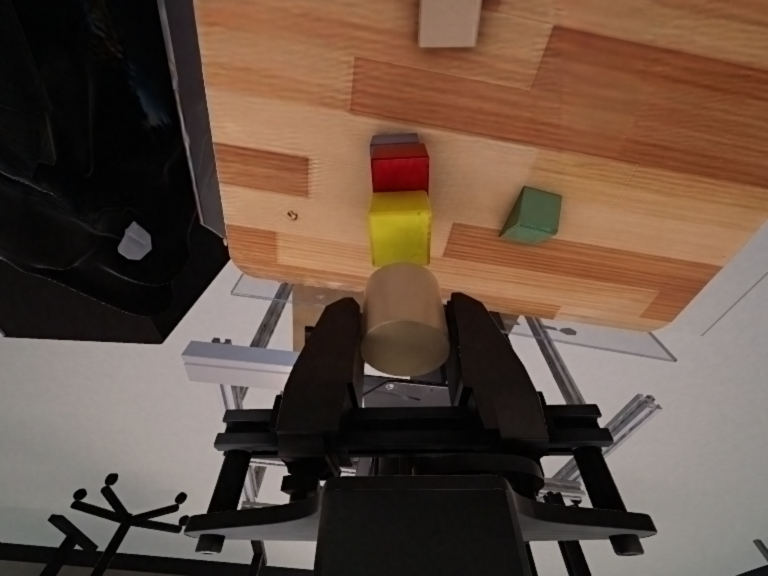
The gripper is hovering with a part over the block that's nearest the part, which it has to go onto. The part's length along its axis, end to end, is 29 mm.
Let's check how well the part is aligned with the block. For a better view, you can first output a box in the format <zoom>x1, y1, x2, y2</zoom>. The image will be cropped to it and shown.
<zoom>280, 190, 540, 450</zoom>
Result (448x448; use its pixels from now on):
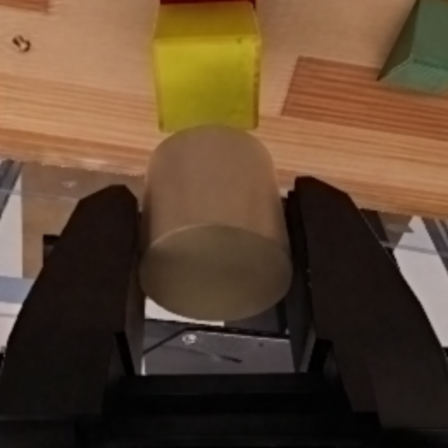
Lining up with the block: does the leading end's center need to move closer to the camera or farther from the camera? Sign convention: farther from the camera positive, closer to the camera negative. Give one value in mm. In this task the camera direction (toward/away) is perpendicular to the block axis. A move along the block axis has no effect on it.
-3
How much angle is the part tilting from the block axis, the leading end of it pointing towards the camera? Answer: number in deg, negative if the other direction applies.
4
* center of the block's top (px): [206, 89]
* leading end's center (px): [209, 175]
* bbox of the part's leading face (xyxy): [145, 122, 274, 220]
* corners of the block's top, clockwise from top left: [149, 42], [260, 37], [257, 132], [159, 135]
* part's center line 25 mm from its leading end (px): [214, 261]
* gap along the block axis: 36 mm
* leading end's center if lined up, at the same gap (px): [207, 166]
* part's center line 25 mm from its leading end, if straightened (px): [211, 254]
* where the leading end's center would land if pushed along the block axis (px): [208, 97]
